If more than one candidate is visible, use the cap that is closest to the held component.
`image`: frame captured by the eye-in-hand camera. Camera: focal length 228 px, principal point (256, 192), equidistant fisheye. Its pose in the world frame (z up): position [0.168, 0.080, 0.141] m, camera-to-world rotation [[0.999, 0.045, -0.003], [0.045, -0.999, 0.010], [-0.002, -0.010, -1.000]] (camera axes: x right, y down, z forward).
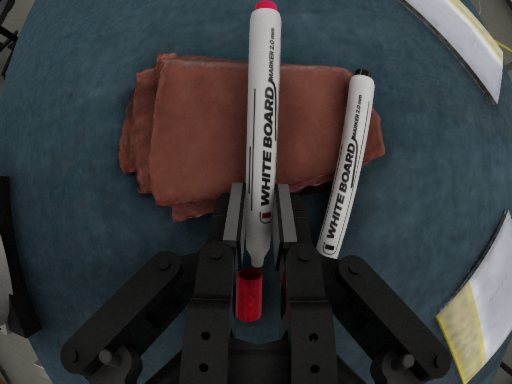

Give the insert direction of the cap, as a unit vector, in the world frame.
[0.00, -0.99, -0.16]
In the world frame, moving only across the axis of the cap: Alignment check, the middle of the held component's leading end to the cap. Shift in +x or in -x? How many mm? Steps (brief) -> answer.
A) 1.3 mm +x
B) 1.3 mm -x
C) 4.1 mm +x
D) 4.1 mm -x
Move right ≈ -4.1 mm, along [1.00, 0.00, 0.00]
Move away from the camera ≈ 3.2 mm, along [0.00, 0.16, -0.99]
x: -4.1 × 1.0 + 3.2 × 0.0 = -4.1 mm
Answer: D
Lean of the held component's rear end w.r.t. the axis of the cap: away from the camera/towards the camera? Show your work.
If it were straight, the held component would be seen about 61° from end-on
It's seen about 54° from end-on
Its rear end leans 61 - 54 = 7° towards the camera, so its leading end points away from the camera
Answer: Towards
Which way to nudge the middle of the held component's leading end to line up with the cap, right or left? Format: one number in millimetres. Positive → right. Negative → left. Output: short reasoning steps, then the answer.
Leading end at (256, 272), cap at (249, 274)
Gap along the axis ≈ 3.0 mm
Pushed straight in, it lands at (256, 277)
Its miss has a component of 7.1 px right
Scale that way ≈ 1.73 px/mm
Offset = 7.1 / 1.73 = 4.1 mm
Answer: -4.1
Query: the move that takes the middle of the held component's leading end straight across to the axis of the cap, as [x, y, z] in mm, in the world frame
[-4.1, 0.5, -3.1]
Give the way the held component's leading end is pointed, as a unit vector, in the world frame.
[0.01, -0.96, -0.28]
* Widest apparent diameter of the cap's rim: 22 px
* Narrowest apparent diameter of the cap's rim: 11 px
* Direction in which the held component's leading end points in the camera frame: [-0.03, 0.96, 0.27]
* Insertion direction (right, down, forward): [-0.04, 0.99, 0.15]
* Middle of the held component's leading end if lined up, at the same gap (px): (249, 269)
